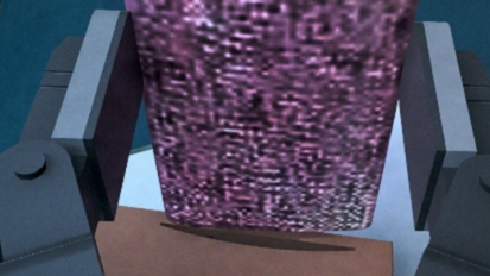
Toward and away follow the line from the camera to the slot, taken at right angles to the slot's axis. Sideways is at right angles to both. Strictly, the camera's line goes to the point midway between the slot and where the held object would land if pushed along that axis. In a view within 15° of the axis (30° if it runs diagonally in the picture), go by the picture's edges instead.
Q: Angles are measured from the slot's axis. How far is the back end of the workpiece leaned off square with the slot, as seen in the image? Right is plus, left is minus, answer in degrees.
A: -15°
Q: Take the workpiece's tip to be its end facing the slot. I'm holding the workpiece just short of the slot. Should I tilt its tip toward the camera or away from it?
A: Away from the camera.
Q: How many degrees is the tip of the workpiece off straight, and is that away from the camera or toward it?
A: 6°, toward the camera
